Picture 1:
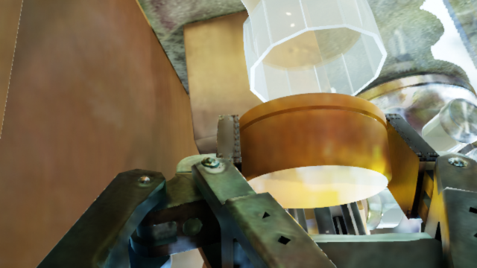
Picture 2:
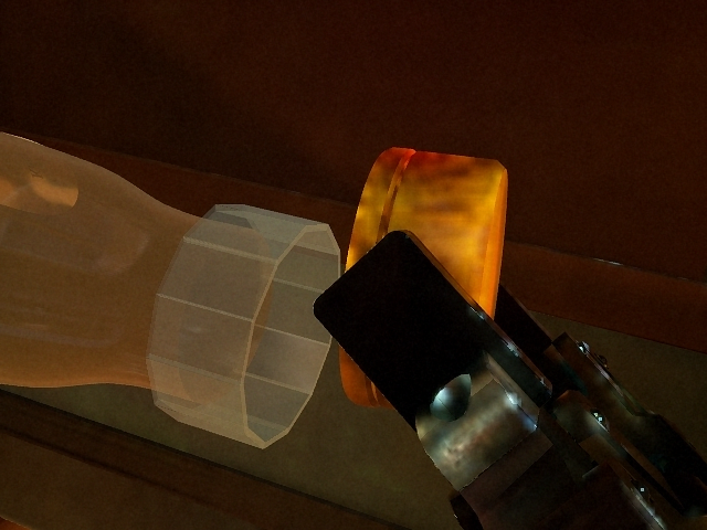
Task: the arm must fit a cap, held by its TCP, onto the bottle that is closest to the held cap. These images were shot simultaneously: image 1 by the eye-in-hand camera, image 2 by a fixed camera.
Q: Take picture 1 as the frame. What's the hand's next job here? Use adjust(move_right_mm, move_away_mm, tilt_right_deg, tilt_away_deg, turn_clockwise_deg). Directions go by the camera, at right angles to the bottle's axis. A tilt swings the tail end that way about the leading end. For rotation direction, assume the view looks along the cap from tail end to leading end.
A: adjust(7.5, -14.0, 7, -3, 0)
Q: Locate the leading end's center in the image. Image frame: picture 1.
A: (308, 127)
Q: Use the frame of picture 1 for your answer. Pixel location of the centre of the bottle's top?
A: (316, 73)
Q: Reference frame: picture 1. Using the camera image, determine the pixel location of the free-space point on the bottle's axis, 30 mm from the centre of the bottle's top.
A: (336, 148)
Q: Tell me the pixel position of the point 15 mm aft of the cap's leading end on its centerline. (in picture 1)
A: (311, 166)
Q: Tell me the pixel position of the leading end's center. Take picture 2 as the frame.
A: (373, 275)
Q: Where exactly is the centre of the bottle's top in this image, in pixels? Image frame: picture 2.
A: (297, 334)
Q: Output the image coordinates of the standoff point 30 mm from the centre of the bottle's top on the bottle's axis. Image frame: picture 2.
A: (435, 373)
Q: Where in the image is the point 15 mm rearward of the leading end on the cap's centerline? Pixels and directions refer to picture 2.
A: (446, 285)
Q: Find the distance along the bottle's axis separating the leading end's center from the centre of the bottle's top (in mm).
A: 12.5
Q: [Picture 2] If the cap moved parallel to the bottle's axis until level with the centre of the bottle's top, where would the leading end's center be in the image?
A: (318, 261)
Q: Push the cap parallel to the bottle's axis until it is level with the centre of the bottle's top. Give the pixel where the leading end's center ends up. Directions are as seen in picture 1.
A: (301, 99)
